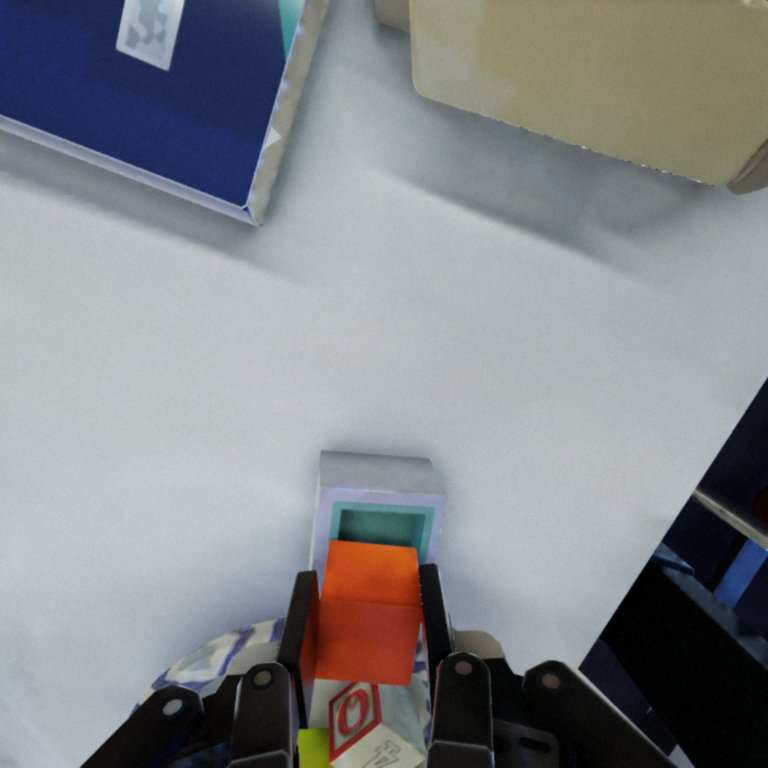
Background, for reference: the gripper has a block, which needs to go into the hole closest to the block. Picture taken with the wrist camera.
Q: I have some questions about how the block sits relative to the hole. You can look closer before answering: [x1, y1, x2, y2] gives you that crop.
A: [250, 460, 480, 690]
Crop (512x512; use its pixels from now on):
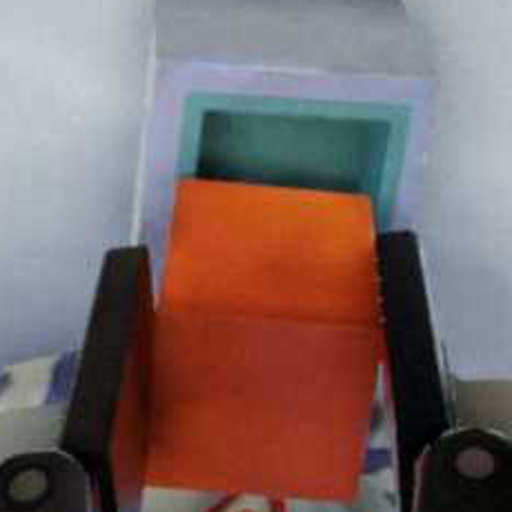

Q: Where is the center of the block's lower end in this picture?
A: (263, 263)

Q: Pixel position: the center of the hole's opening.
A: (286, 197)

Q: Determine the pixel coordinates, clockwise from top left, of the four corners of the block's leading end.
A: (177, 174), (370, 193), (345, 348), (161, 331)

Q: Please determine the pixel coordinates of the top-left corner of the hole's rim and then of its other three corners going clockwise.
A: (203, 109), (391, 120), (364, 280), (183, 272)

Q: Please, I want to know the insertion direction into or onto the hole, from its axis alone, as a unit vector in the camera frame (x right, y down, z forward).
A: [-0.11, -0.26, 0.96]

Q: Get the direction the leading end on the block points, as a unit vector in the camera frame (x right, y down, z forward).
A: [-0.01, -0.28, 0.96]

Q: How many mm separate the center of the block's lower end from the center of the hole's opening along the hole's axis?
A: 7.7 mm

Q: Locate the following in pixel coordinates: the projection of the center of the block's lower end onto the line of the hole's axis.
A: (291, 226)

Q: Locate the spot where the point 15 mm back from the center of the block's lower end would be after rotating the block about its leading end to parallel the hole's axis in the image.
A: (272, 330)

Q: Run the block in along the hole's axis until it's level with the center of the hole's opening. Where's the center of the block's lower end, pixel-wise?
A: (260, 233)

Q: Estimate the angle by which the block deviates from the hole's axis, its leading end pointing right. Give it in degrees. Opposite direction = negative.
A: 6

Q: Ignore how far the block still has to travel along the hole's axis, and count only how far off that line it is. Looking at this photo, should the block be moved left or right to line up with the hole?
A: It should be moved right.

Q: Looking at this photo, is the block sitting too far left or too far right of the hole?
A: It's sitting too far left.

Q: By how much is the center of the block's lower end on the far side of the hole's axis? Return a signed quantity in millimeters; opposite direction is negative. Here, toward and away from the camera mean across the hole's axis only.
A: 5.9

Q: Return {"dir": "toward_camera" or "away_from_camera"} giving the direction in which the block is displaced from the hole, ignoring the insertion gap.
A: {"dir": "away_from_camera"}

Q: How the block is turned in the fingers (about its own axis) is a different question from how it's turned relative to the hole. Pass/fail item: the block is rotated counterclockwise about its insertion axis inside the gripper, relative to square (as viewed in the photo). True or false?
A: False

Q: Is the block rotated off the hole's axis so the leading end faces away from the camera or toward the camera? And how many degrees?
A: 0°

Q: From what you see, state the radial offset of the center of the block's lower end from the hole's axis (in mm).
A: 7.9 mm
